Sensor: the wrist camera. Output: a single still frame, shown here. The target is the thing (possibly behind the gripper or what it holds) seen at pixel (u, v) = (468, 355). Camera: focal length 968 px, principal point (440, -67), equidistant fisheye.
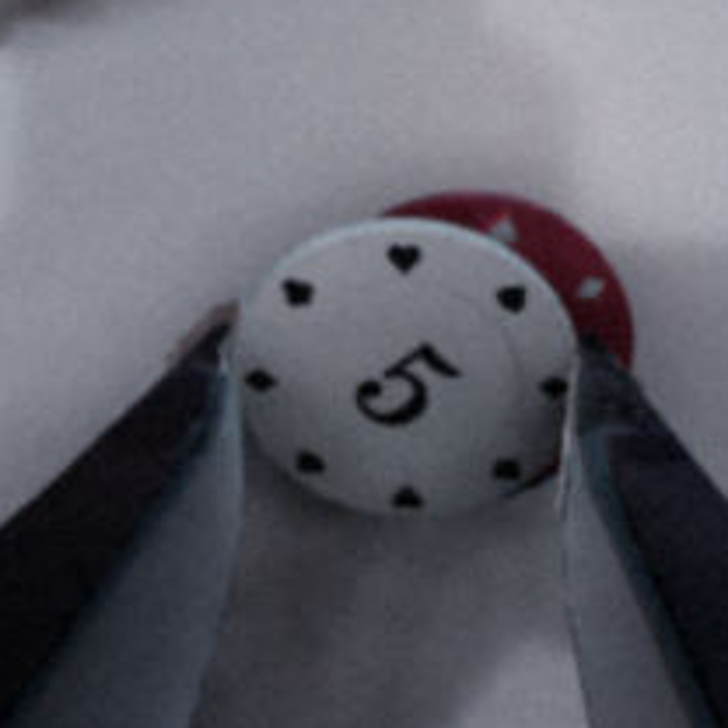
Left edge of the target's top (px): (299, 350)
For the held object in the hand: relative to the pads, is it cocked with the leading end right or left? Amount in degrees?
Can't tell exactly from this view: probably between 8 deg left and 23 deg right. I'd look again from closer, or from another side.
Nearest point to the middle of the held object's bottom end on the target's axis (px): (469, 364)
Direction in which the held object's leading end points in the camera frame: [0.03, -0.08, 1.00]
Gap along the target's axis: 3 mm
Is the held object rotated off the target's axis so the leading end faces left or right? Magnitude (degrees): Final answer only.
1 deg right
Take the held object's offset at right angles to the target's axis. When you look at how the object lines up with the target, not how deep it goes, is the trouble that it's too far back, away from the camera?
Yes
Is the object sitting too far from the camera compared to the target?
Yes
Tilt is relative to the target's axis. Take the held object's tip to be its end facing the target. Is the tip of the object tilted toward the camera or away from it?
toward
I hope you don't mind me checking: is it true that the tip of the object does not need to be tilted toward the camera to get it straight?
Yes
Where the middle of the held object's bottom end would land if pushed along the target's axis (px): (407, 362)
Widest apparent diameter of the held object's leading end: 341 px
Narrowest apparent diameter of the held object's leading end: 285 px
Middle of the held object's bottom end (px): (406, 372)
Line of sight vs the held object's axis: 31 deg
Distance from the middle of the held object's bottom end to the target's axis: 7 mm
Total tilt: 7 deg
